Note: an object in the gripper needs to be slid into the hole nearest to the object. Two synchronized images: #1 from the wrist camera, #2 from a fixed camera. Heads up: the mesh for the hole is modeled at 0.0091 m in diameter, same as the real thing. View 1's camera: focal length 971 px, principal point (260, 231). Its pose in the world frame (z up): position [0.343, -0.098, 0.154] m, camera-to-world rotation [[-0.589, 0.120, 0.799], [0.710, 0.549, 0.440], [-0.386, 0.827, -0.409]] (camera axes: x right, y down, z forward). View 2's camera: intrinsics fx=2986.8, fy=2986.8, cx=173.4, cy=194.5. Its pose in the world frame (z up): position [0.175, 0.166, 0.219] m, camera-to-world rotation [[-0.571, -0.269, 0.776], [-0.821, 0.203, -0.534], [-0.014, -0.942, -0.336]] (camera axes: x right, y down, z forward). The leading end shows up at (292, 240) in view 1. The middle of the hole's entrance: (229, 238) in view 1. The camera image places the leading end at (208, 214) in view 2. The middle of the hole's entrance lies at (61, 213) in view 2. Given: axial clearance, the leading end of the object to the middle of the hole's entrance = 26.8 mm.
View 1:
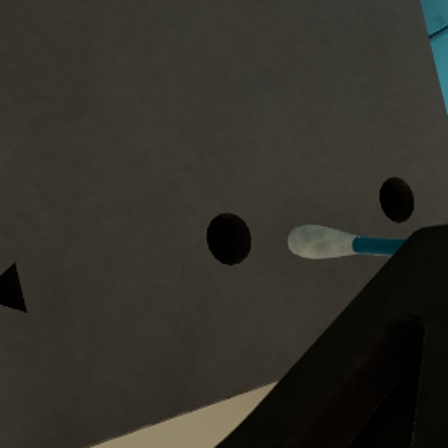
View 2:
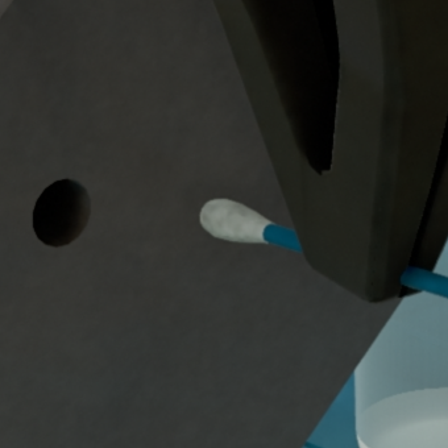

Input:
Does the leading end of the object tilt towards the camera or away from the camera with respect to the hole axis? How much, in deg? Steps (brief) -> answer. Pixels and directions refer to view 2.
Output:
If it were straight, the object would be seen about 42° from end-on
It's seen about 32° from end-on
Its tail end leans 42 - 32 = 10° towards the camera, so its leading end points away from the camera
Answer: Away, 10 deg

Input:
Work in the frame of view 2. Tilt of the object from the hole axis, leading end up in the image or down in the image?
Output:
Down

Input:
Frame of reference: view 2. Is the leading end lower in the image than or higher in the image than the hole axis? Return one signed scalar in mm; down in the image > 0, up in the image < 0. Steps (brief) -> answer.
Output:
Leading end at (208, 214), hole at (61, 213)
Gap along the axis ≈ 26.8 mm
Pushed straight in, it lands at (81, 158)
Its miss has a component of 57.8 px up in the image
Scale that way ≈ 7.77 px/mm
Offset = 57.8 / 7.77 = 7.4 mm
Answer: -7.4
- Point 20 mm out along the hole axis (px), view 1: (298, 221)
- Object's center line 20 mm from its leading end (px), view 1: (387, 247)
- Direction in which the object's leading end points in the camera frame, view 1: [-0.58, -0.04, 0.81]
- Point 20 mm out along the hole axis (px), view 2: (154, 256)
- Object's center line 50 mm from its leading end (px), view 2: (444, 287)
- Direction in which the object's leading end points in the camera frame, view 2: [-0.50, -0.15, 0.85]
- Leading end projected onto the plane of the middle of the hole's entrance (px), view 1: (198, 261)
